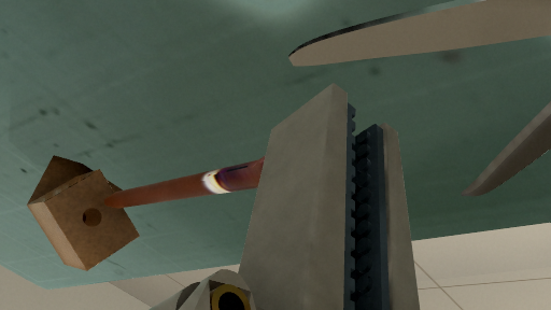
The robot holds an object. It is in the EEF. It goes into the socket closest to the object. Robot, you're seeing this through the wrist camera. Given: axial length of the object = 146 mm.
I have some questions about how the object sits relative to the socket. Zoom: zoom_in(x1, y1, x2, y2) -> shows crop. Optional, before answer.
zoom_in(60, 120, 170, 230)
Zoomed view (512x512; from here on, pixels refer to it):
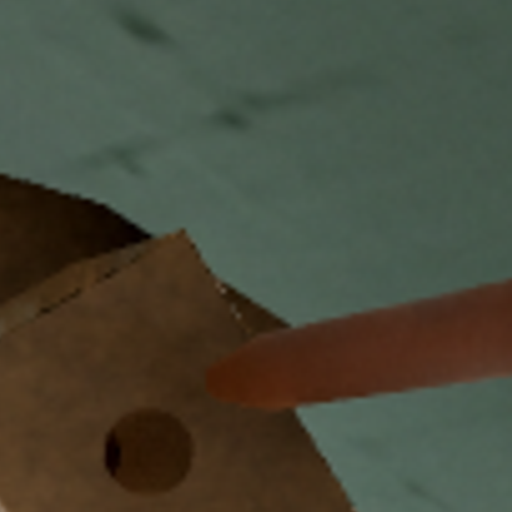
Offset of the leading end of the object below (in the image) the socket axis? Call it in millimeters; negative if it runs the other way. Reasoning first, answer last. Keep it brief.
Leading end at (223, 380), socket at (149, 452)
Gap along the axis ≈ 2.3 mm
Pushed straight in, it lands at (217, 381)
Its miss has a component of 71.2 px toward the top of the picture
Scale that way ≈ 11.27 px/mm
Offset = 71.2 / 11.27 = 6.3 mm
Final answer: -6.3
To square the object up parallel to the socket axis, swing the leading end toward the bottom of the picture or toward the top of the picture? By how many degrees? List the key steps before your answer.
Leading end at (223, 380)
50 mm back along its center line: (449, 336)
If it were straight, that would be at (400, 359)
The difference has a component of 24.6 px toward the top of the picture
At about 13.51 px/mm, that's 24.6 / 13.51 = 1.8 mm
Its tail end leans asin(1.8 / 50) = 2° that way, so its leading end points toward the bottom of the picture
Final answer: 2° up
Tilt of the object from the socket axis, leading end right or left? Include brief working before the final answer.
Leading end at (223, 380)
50 mm back along its center line: (449, 336)
If it were straight, that would be at (400, 359)
The difference has a component of 48.6 px right
At about 13.2 px/mm, that's 48.6 / 13.2 = 3.7 mm
Its tail end leans asin(3.7 / 50) = 4° that way, so its leading end points left
Final answer: Left
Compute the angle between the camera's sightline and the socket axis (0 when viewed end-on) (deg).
13
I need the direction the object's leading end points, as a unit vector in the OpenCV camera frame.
[-0.56, 0.13, 0.82]
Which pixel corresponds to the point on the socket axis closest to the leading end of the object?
(155, 451)
